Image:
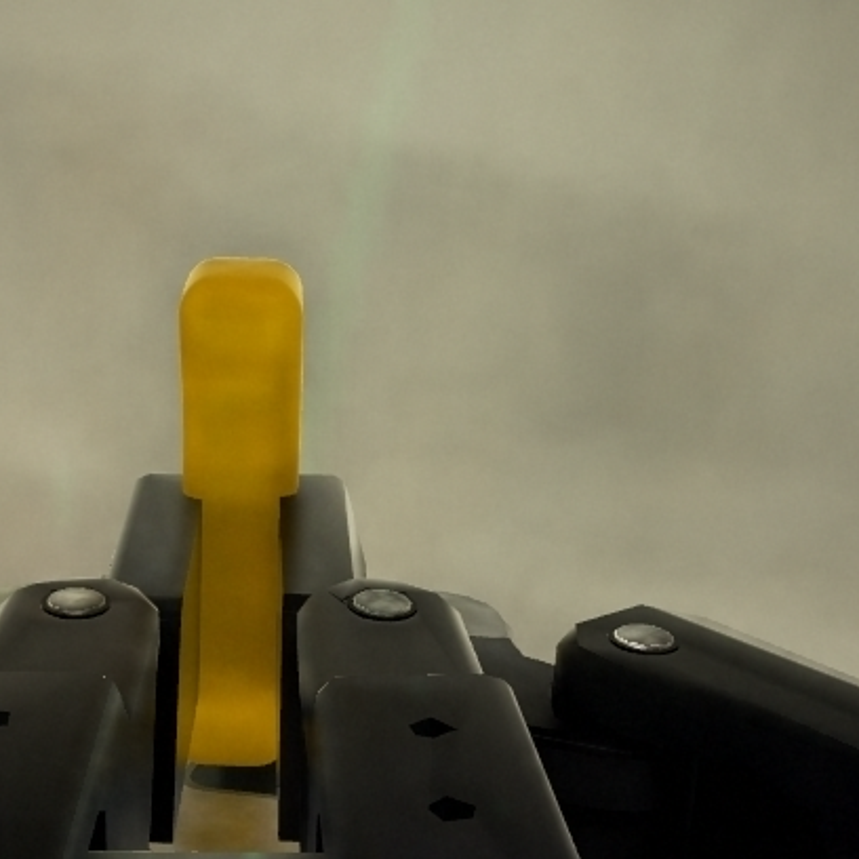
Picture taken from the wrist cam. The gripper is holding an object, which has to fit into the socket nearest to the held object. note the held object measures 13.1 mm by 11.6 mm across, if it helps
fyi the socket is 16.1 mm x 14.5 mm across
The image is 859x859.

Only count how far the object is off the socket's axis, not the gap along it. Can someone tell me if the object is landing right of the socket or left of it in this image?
It's landing left of it.

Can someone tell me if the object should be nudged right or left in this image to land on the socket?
It should be nudged right.

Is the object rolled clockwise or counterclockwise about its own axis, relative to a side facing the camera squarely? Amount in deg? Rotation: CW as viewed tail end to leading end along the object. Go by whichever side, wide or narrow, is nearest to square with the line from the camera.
clockwise, 4°

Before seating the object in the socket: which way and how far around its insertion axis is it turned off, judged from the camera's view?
counterclockwise 11°

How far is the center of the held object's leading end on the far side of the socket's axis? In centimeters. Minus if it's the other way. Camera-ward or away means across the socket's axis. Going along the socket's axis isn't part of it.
0.1

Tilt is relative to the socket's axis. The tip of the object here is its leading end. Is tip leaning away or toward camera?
away

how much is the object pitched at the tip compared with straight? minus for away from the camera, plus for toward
-11°

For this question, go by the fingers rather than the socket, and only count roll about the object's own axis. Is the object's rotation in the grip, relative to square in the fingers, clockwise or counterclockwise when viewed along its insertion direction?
Clockwise

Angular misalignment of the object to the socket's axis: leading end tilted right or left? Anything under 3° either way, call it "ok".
ok

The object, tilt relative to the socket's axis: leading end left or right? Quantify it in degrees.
right, 1°
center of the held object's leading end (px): [234, 744]
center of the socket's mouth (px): [271, 761]
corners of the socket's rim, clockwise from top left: [224, 725], [352, 740], [322, 801], [183, 784]
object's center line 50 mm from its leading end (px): [240, 292]
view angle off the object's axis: 56°
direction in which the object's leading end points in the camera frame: [-0.04, 0.91, 0.40]
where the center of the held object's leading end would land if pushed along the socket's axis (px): [234, 757]
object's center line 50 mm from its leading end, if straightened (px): [248, 272]
